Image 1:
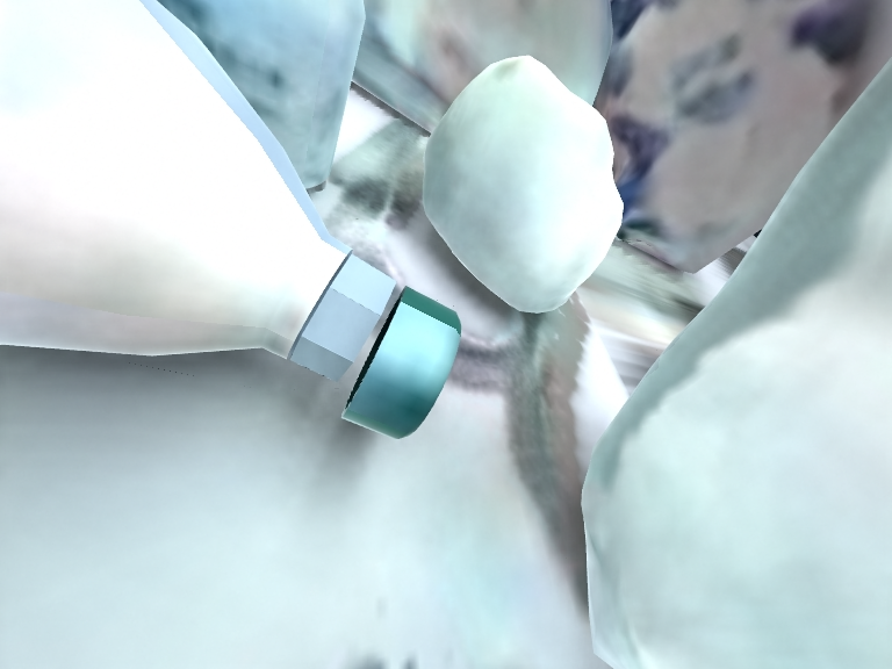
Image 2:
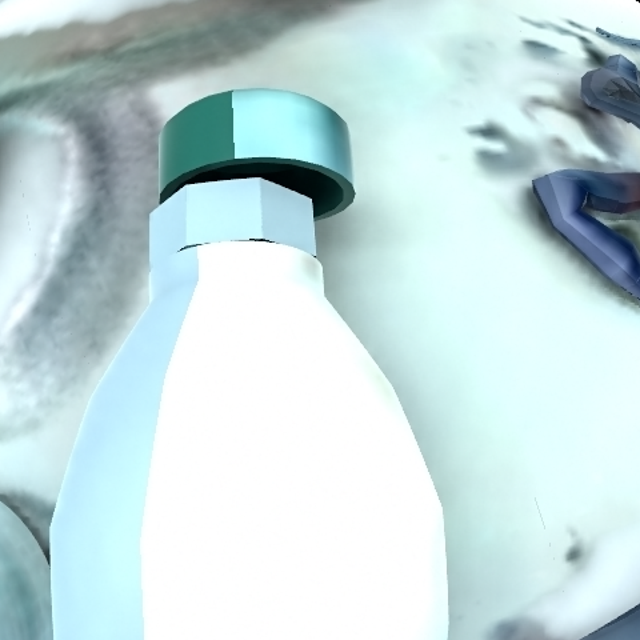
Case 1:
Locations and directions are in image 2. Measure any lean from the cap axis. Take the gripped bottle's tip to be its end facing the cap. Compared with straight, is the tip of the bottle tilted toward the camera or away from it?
The tip is tilted 6° away from the camera.

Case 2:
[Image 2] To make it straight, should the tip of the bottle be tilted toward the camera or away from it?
The tip should be tilted 6° toward the camera.

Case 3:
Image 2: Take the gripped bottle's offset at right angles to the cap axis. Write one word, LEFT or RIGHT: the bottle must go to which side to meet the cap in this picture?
RIGHT
